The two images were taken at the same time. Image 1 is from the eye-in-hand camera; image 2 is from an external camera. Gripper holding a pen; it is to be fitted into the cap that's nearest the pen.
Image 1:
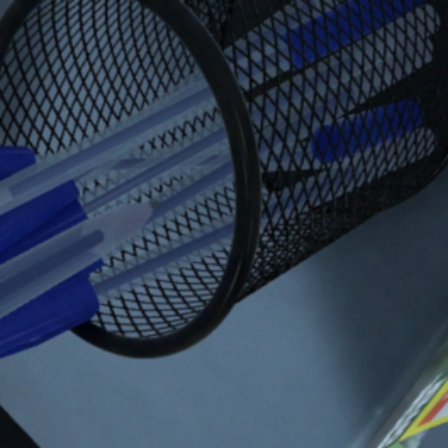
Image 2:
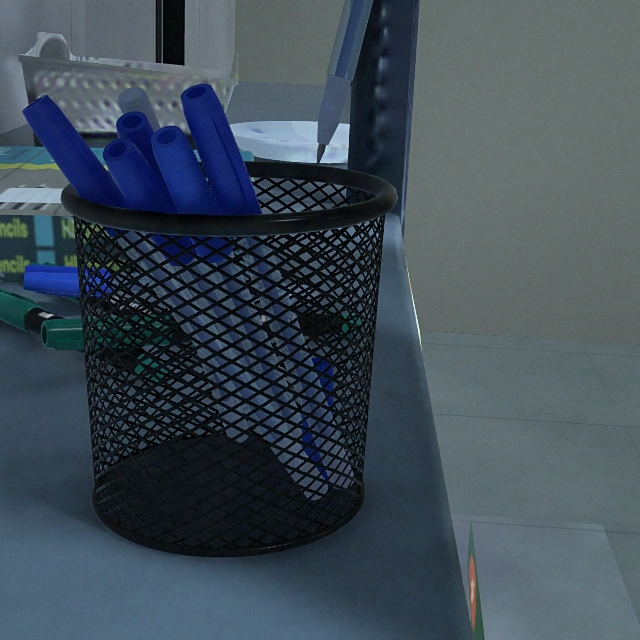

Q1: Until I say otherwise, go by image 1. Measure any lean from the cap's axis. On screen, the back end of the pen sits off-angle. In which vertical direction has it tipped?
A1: Down
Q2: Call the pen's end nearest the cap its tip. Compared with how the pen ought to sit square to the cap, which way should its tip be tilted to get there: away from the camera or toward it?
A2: Toward it
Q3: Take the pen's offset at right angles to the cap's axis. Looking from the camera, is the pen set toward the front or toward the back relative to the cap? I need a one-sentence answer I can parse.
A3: It is set toward the back.
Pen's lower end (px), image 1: (159, 202)
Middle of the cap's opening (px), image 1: (326, 144)
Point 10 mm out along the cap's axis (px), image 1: (301, 153)
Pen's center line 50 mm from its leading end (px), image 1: (20, 279)
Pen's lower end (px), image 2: (317, 164)
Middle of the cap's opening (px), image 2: (317, 361)
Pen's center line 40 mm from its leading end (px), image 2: (353, 23)
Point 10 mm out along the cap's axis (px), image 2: (318, 329)
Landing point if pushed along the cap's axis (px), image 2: (315, 362)
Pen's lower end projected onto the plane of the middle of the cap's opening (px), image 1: (323, 143)
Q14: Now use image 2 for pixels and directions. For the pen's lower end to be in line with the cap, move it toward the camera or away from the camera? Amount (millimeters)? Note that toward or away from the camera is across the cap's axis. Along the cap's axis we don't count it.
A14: 0 mm
